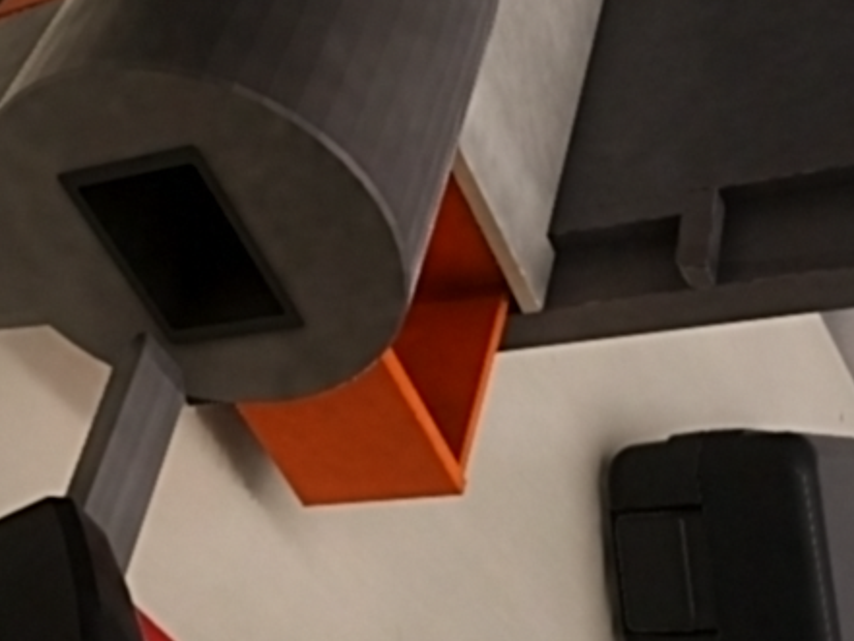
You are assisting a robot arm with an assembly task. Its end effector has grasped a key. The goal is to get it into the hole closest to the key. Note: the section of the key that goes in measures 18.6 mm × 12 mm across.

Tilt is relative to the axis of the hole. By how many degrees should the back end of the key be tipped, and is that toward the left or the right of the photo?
4°, toward the left.

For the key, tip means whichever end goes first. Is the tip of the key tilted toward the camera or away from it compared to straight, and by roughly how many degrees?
Toward the camera, 5°

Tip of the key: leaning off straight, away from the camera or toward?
Toward

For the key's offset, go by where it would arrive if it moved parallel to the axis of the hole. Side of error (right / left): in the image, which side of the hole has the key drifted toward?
Right

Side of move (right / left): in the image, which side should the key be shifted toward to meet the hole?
Left

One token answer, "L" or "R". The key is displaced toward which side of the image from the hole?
R

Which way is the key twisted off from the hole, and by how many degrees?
Counterclockwise, 2°

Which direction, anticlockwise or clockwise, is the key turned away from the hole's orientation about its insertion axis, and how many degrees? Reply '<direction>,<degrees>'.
anticlockwise,2
